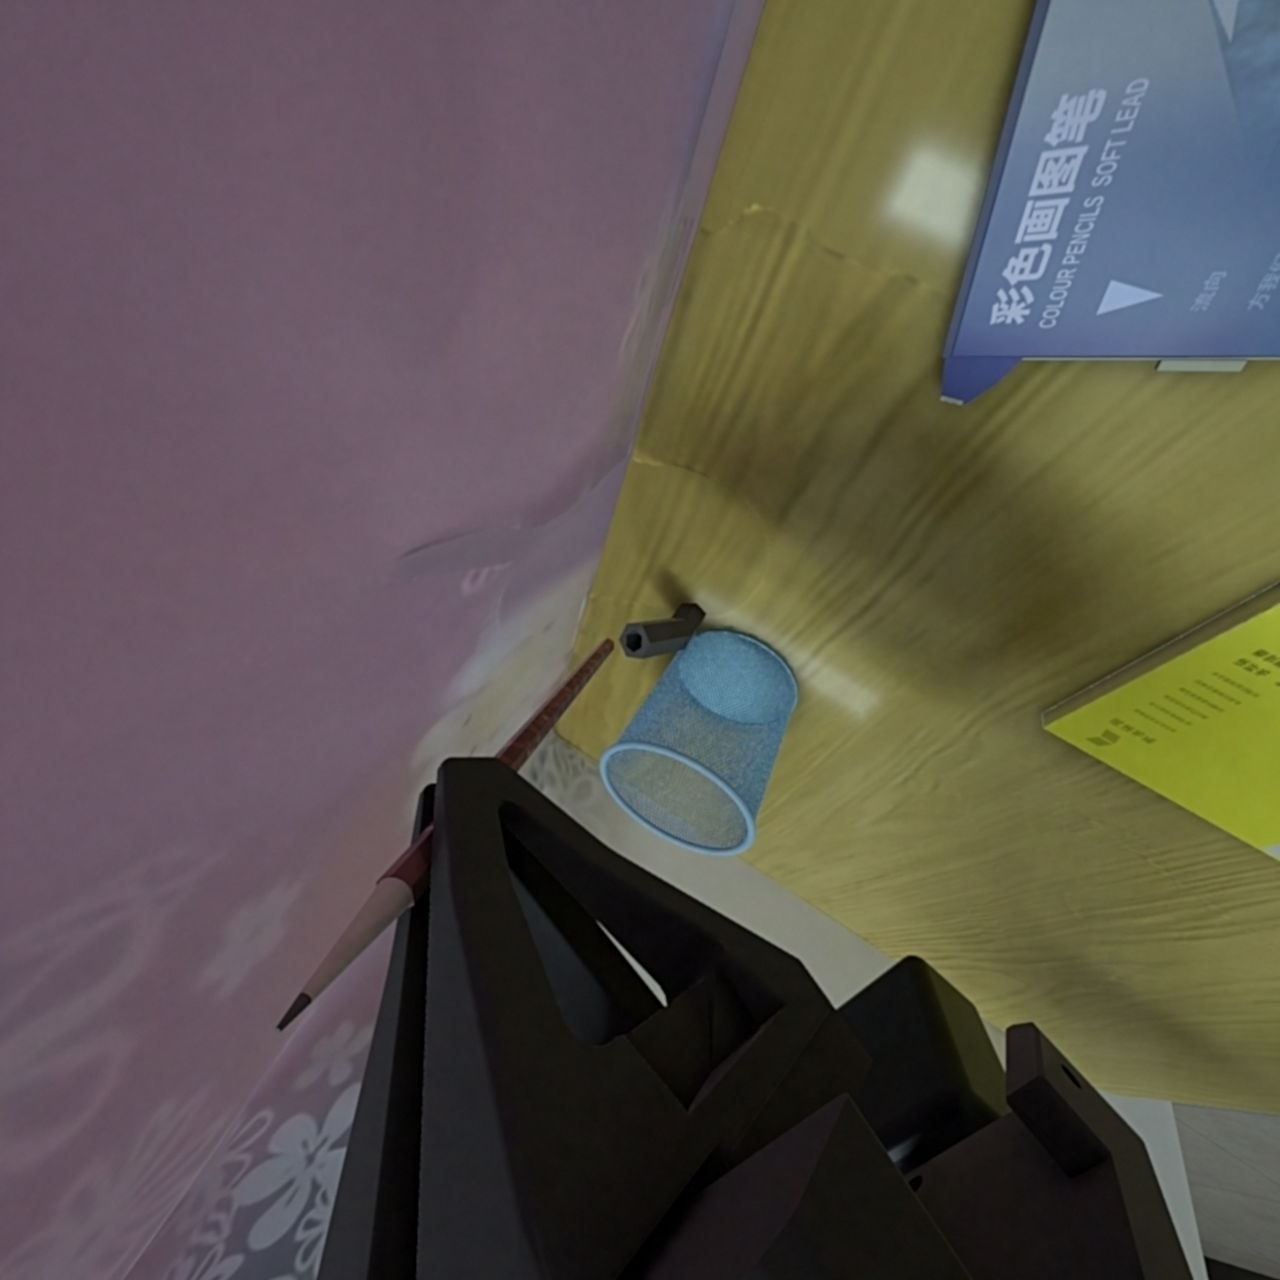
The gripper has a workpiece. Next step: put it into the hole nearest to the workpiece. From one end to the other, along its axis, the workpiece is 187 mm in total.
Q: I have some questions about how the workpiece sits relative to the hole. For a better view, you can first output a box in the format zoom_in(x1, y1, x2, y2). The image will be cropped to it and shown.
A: zoom_in(550, 580, 680, 710)
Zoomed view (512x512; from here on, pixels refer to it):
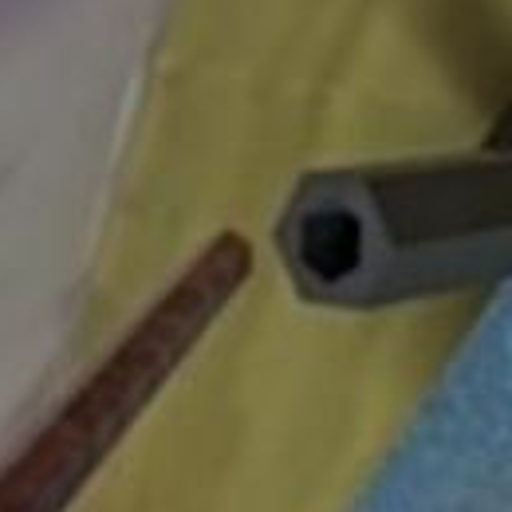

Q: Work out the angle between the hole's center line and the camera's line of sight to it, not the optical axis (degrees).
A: 38

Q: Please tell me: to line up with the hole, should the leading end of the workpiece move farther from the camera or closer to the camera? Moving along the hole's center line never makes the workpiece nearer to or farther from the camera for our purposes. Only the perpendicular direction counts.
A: Farther

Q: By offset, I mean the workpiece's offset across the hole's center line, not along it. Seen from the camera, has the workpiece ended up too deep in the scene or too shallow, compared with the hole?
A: Too shallow

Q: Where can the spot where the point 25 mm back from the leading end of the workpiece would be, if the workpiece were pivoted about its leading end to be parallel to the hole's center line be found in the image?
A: [86, 279]

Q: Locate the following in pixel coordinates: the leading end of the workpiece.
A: [228, 255]

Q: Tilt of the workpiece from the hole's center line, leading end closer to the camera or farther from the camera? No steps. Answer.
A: Farther

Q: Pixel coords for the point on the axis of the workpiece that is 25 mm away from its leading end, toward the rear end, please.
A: [181, 310]

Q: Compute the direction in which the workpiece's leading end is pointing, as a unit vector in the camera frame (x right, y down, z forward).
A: [0.15, -0.24, 0.96]

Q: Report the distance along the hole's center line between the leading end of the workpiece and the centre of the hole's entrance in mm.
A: 23.9 mm

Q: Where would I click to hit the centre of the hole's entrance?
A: [330, 241]

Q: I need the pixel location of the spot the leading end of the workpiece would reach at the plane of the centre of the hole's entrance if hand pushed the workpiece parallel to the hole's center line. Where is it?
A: [343, 235]

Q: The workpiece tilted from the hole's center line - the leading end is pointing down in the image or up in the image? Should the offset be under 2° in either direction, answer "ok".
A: Up

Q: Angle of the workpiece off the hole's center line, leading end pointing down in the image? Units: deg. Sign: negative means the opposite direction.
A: -12
